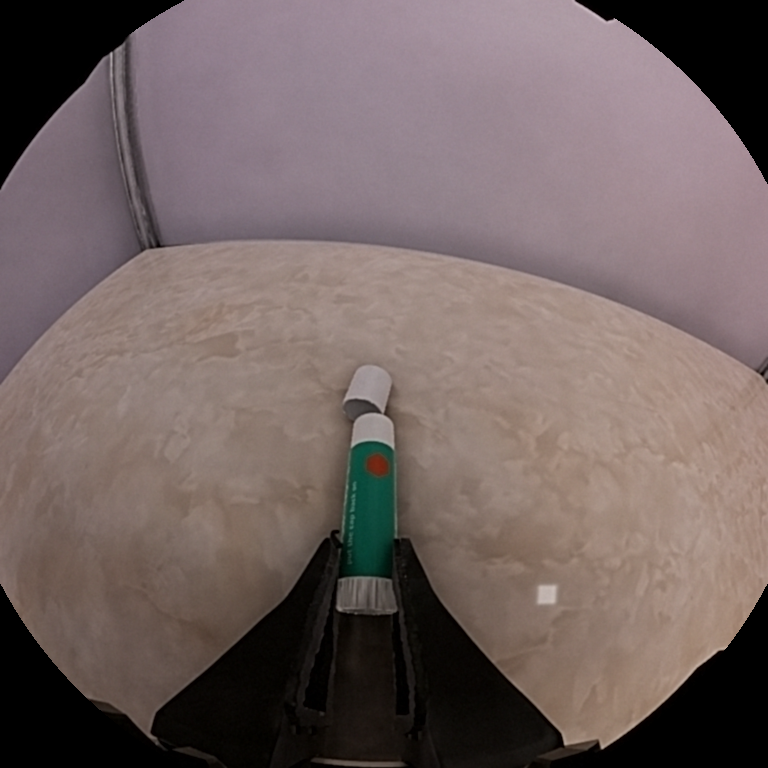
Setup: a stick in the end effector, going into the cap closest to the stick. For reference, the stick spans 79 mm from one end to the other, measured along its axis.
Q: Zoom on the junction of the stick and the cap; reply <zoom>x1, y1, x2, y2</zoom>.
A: <zoom>220, 370, 420, 570</zoom>
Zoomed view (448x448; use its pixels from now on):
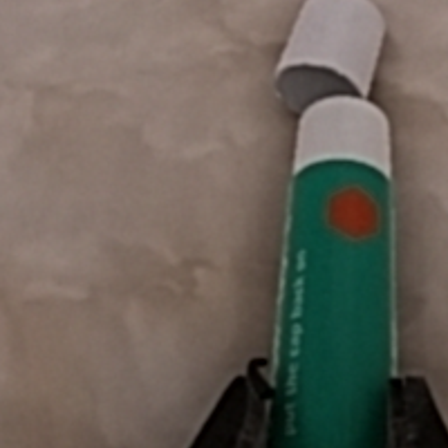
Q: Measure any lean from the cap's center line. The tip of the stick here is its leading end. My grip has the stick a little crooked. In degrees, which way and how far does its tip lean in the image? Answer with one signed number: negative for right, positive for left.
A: 10°
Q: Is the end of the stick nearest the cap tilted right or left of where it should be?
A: left
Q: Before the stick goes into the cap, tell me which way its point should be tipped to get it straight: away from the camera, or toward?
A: Toward
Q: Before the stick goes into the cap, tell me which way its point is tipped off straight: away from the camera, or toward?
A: Away
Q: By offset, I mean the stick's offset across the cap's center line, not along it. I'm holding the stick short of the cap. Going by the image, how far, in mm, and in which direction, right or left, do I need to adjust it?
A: 7 mm, left
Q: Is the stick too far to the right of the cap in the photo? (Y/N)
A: Y
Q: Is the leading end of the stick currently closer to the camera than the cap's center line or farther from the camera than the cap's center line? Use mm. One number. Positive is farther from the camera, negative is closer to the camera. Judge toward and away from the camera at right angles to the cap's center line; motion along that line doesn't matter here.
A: +1
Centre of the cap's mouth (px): (318, 93)
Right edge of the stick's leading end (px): (386, 134)
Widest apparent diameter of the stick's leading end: 88 px
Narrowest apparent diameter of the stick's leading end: 58 px
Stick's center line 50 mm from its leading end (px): (334, 361)
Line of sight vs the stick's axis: 48°
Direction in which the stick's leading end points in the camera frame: [0.01, -0.64, 0.77]
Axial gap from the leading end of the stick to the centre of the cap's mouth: 5 mm
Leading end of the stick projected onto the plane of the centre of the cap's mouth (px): (350, 105)
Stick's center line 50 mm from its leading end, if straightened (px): (272, 363)
